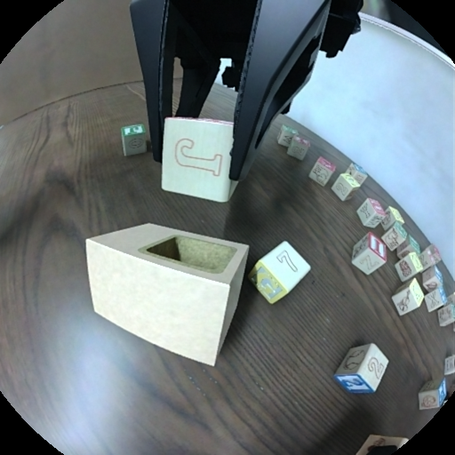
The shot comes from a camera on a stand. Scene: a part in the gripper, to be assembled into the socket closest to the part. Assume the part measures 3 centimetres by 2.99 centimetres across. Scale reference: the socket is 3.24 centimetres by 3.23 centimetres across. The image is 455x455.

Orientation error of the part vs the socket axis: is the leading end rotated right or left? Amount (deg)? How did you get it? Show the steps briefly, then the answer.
Leading end at (203, 184)
30 mm back along its center line: (211, 120)
If it were straight, that would be at (213, 124)
The difference has a component of 3.0 px left
At about 2.21 px/mm, that's 3.0 / 2.21 = 1.4 mm
Its tail end leans asin(1.4 / 30) = 3° that way, so its leading end points right
So: 3° right
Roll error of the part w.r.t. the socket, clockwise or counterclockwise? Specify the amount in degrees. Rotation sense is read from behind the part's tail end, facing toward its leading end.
5° counterclockwise
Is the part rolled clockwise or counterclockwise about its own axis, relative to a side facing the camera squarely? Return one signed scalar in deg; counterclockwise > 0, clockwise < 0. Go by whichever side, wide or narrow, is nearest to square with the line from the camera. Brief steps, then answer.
Across its leading end, its midline runs from (174, 179) to (233, 191)
Square to the camera, that would run from (171, 181) to (234, 187)
So it's rolled about 16° clockwise
So: -16
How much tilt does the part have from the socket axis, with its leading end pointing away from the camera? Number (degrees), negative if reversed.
+21
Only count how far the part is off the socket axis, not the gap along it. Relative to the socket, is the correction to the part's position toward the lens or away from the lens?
Toward the lens
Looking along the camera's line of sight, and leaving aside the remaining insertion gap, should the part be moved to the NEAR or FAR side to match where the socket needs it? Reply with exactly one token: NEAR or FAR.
NEAR
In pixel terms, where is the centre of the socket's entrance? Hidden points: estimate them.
(192, 249)
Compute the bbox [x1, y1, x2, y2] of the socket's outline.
[142, 235, 232, 271]
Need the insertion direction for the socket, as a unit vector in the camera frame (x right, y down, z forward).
[-0.16, 0.97, 0.19]
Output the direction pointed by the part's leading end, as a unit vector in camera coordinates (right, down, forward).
[-0.15, 0.83, 0.54]
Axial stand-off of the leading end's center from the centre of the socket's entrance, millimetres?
30.2 mm
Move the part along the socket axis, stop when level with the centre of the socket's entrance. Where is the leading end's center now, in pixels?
(194, 245)
